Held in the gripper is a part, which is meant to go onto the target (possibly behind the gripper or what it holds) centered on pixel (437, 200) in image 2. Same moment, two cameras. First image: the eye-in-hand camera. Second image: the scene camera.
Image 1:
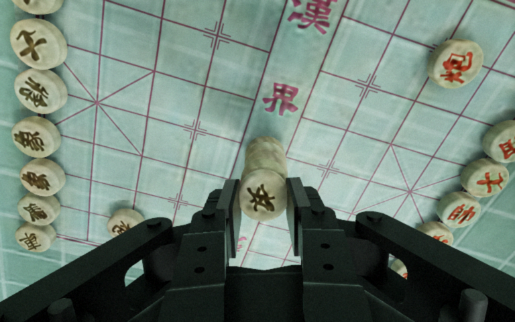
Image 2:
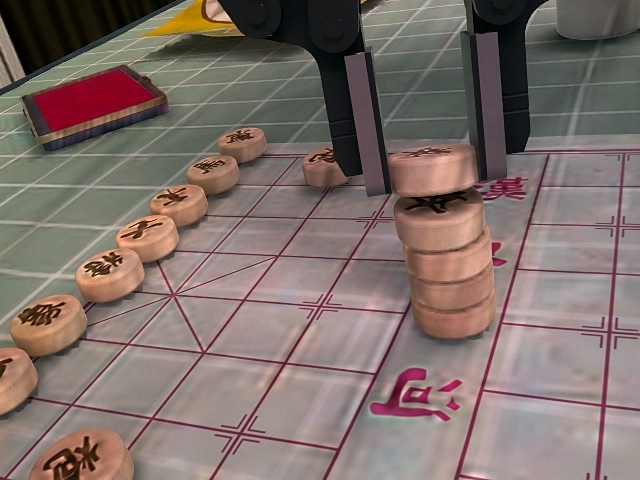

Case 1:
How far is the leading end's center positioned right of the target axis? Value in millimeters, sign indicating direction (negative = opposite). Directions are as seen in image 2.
-0.3
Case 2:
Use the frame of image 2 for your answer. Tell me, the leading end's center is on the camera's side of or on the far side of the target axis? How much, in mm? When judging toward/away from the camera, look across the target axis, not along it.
Camera's side, 0.2 mm
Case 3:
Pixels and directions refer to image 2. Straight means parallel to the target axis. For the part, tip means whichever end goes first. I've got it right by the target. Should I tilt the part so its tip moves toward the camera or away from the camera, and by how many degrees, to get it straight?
Tip away from the camera, 15°
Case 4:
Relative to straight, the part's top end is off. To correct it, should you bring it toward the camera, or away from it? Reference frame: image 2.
toward
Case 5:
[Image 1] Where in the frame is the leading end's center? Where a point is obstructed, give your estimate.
[263, 191]
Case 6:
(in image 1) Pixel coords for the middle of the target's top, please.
[263, 186]
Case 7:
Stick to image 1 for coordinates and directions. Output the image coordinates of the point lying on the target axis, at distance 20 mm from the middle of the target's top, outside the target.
[263, 210]
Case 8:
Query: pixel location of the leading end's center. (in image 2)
[434, 187]
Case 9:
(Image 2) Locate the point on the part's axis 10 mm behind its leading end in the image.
[430, 151]
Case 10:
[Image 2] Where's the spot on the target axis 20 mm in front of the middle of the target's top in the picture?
[428, 134]
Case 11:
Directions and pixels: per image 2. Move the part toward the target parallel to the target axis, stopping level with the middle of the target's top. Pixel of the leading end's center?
[436, 200]
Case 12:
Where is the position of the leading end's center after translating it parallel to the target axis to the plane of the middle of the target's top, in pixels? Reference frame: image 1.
[263, 187]
